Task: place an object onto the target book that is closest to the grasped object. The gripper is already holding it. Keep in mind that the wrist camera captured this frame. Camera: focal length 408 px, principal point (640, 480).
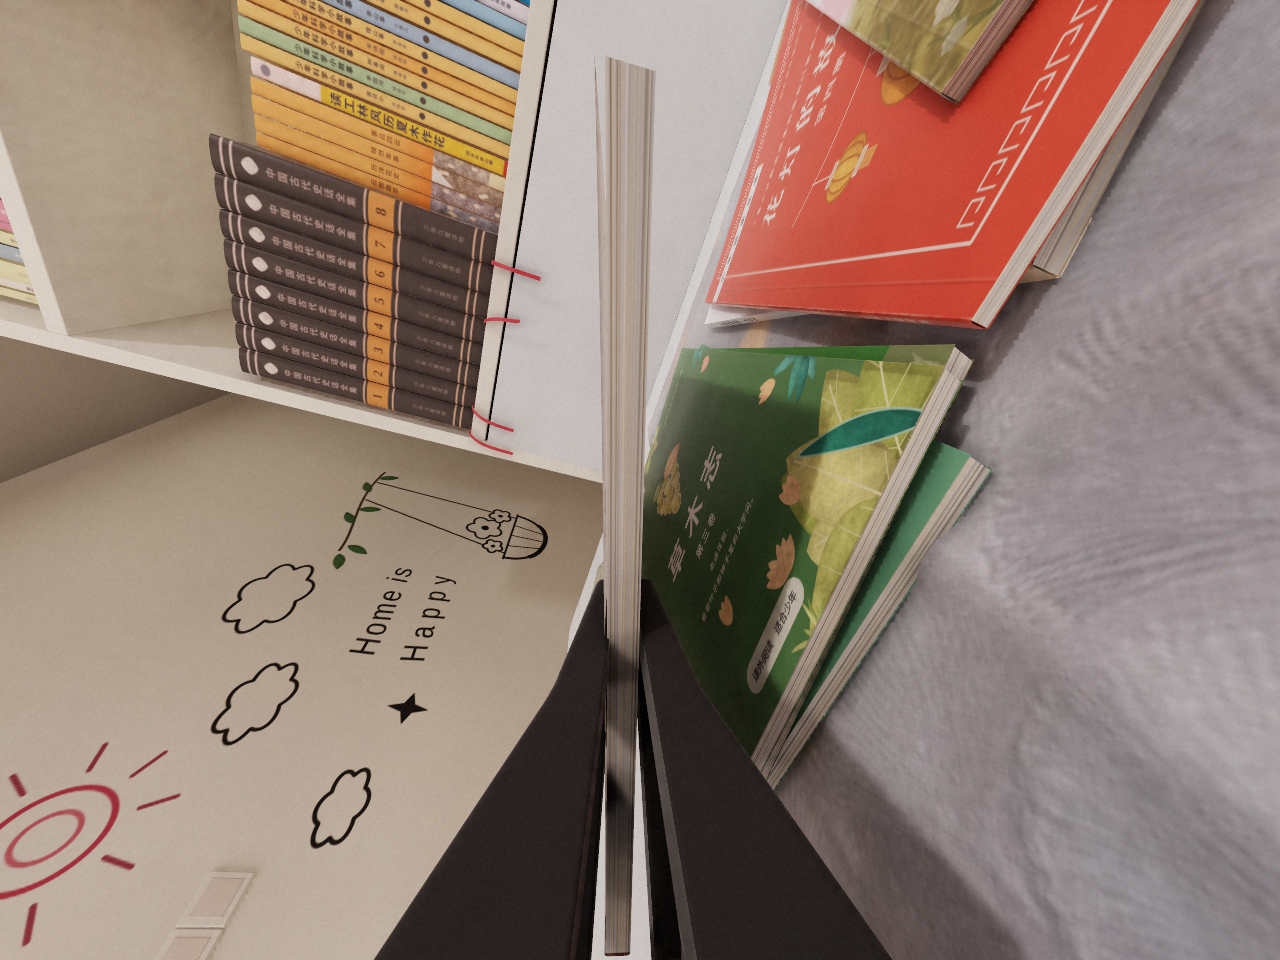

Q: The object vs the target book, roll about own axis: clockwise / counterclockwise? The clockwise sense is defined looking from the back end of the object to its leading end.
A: counterclockwise
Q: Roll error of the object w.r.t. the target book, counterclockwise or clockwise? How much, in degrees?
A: counterclockwise, 5°
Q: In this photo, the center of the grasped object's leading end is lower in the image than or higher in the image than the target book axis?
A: higher
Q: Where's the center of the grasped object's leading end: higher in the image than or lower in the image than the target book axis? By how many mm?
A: higher, 10.5 mm
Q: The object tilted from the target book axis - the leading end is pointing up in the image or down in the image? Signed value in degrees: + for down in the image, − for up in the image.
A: -13
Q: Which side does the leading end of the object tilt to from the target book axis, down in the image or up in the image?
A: up
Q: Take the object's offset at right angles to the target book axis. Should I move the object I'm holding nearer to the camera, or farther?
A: I should move it farther.
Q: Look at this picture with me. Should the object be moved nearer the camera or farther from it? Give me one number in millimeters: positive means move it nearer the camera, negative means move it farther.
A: -18.7 mm
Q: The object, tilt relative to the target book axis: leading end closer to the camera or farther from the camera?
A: closer
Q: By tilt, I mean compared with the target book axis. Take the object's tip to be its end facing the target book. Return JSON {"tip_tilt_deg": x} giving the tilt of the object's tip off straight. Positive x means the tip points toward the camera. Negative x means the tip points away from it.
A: {"tip_tilt_deg": 9}
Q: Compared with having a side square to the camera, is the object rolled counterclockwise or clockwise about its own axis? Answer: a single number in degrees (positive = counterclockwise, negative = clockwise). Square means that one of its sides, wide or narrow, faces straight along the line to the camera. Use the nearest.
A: -13
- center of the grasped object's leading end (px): (627, 480)
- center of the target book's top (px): (679, 515)
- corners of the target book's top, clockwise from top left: (682, 347), (947, 363), (673, 912), (617, 550)
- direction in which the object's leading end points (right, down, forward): [1.00, 0.01, 0.05]
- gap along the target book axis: 34.2 mm
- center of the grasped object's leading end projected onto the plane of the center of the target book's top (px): (697, 497)
